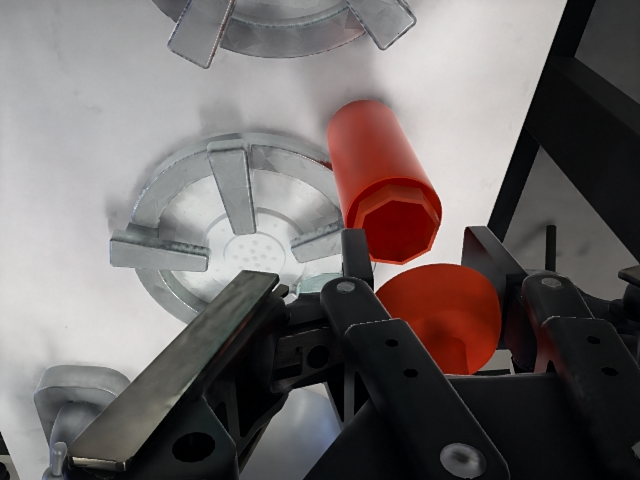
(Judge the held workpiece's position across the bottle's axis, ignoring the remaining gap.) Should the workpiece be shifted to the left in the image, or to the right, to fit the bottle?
It should be shifted to the left.
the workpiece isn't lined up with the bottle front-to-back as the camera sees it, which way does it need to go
back, away from the camera
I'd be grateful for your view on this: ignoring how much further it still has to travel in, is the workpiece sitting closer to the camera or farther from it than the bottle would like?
closer
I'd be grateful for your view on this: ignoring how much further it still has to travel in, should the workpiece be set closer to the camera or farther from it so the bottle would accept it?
farther
